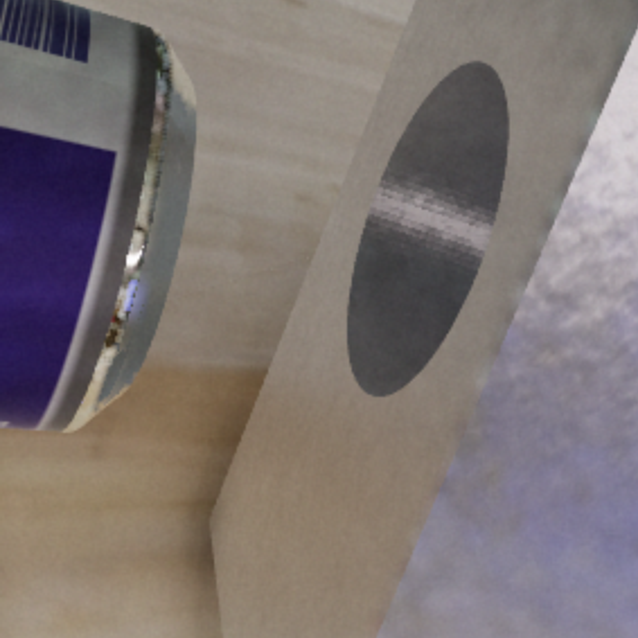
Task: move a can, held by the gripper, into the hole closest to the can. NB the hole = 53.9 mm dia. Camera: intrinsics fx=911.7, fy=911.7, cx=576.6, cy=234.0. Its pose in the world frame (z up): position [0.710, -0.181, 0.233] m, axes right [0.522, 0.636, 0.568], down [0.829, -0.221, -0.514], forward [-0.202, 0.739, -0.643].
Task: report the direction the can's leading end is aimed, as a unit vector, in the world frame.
[0.47, 0.89, 0.00]
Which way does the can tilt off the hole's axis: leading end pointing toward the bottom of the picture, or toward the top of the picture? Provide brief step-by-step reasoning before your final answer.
Leading end at [148, 233]
10 mm back along its center line: [64, 218]
If it were straight, that would be at [66, 210]
The difference has a component of 7.7 px toward the bottom of the picture
At about 7.87 px/mm, that's 7.7 / 7.87 = 1.0 mm
Its tail end leans asin(1.0 / 10) = 6° that way, so its leading end points toward the top of the picture
=> Up
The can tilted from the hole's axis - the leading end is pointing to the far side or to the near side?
Far side
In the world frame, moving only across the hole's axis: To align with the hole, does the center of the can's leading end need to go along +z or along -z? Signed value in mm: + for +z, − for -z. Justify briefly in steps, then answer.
Move toward the bottom of the picture ≈ -12.5 mm, along [0.66, -0.46, -0.60]
Move to the far side ≈ 0.7 mm, along [-0.49, 0.34, -0.80]
z: -12.5 × -0.6 + 0.7 × -0.8 = 6.9 mm
=> +6.9
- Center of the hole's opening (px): [418, 224]
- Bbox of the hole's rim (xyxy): [346, 62, 508, 396]
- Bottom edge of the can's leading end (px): [109, 401]
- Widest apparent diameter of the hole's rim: 351 px
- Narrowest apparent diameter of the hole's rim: 123 px
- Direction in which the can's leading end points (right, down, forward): [0.80, 0.19, 0.56]
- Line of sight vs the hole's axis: 70°
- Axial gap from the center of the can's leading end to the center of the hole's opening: 36.1 mm
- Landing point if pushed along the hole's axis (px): [395, 302]
